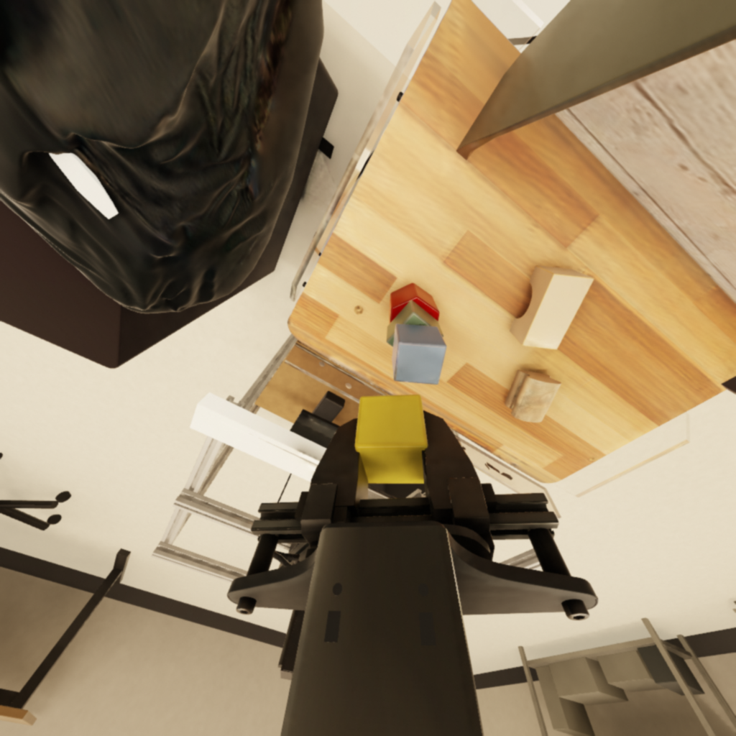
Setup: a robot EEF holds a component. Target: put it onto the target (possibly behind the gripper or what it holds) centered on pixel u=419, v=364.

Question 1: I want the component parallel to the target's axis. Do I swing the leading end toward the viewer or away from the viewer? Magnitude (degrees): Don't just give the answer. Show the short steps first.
If it were straight, the component would be seen about 42° from end-on
It's seen about 49° from end-on
Its rear end leans 49 - 42 = 7° away from the viewer, so its leading end points toward the viewer
Answer: 7° away

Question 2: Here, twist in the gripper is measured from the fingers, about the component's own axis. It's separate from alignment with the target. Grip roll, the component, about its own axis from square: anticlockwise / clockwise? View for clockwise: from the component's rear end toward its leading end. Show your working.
Across its leading end, its midline runs from (363, 415) to (421, 413)
Square in the fingers, that would run from (363, 416) to (420, 413)
So it's rolled about 2° clockwise
Answer: clockwise

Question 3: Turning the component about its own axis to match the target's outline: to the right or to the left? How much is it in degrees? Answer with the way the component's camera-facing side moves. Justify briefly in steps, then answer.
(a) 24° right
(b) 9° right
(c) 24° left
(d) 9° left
Across its leading end, its midline runs from (363, 415) to (421, 413)
Matched to the target, that would run from (363, 412) to (420, 416)
So it's rolled about 9° to the left
Answer: b

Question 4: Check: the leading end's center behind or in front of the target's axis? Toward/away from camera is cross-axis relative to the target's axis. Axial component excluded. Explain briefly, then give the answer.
Leading end at (391, 414), target at (419, 364)
Gap along the axis ≈ 42.1 mm
Pushed straight on, it lands at (392, 369)
Its miss has a component of 3.5 px away from the viewer
Scale that way ≈ 1.34 px/mm
Offset = 3.5 / 1.34 = 2.6 mm
Answer: behind

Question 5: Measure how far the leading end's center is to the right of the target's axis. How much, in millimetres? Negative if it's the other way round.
-16.6
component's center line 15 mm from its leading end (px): (391, 439)
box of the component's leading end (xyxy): [359, 392, 421, 433]
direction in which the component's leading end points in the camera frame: [0.07, -0.63, 0.77]
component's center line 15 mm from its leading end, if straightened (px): (391, 436)
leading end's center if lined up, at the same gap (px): (425, 409)
